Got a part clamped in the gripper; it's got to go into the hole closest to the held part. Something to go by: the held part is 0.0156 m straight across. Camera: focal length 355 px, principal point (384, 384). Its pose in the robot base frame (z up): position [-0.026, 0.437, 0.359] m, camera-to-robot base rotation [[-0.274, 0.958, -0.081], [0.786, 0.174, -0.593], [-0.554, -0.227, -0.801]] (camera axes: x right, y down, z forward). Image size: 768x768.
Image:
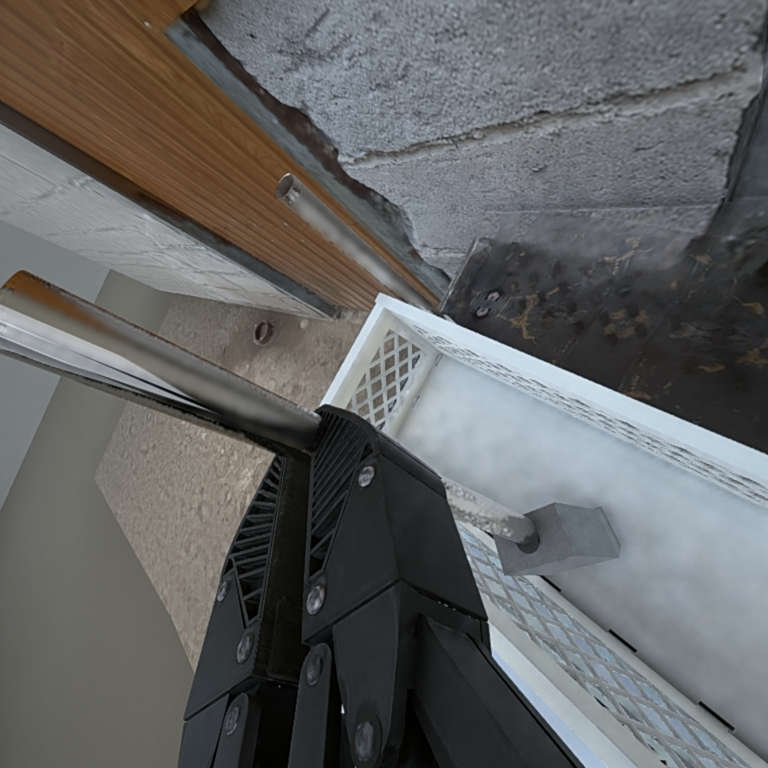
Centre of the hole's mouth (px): (526, 538)
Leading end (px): (521, 529)
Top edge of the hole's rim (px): (525, 523)
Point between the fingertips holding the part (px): (339, 431)
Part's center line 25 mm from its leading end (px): (503, 521)
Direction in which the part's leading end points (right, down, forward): [0.65, 0.43, 0.63]
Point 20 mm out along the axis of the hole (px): (505, 536)
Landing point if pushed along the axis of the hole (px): (524, 529)

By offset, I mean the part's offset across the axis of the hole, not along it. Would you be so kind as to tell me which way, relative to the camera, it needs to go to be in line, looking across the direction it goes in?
Toward the camera

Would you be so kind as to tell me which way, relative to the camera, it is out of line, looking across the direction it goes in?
Away from the camera

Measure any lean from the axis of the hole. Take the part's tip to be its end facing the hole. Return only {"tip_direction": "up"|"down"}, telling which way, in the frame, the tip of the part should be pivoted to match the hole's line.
{"tip_direction": "up"}

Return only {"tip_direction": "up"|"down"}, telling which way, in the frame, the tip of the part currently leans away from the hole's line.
{"tip_direction": "down"}

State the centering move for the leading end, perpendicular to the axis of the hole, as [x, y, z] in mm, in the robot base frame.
[3.9, 2.4, 0.9]

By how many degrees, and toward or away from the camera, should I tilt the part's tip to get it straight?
12.1 degrees, toward the camera.

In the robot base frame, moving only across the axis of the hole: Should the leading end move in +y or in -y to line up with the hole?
+y

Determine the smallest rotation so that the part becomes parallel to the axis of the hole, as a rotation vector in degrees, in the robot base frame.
[9, 10, 4]
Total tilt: 14.0 degrees
